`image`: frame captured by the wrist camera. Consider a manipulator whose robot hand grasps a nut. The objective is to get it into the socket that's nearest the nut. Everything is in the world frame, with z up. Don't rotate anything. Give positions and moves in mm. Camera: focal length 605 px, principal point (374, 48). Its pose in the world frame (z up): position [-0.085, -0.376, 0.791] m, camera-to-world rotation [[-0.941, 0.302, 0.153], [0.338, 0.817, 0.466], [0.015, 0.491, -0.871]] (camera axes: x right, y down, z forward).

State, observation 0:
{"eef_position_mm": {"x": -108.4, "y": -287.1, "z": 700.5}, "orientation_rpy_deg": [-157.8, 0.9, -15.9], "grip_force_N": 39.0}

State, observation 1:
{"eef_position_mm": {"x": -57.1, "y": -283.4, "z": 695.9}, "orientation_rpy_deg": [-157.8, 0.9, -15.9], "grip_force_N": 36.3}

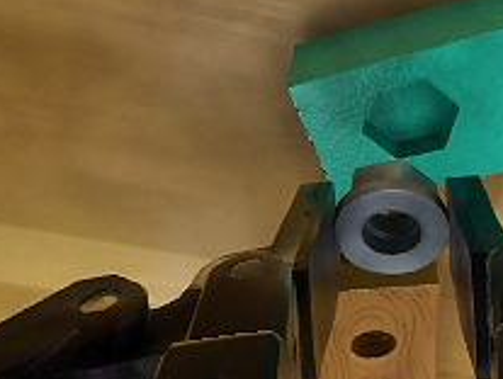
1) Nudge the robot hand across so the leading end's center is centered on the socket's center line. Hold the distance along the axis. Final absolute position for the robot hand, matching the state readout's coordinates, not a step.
{"x": -64.4, "y": -288.3, "z": 695.9}
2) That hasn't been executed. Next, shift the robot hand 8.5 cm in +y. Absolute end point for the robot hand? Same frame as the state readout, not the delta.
{"x": -57.1, "y": -198.4, "z": 695.9}
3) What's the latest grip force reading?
36.3 N
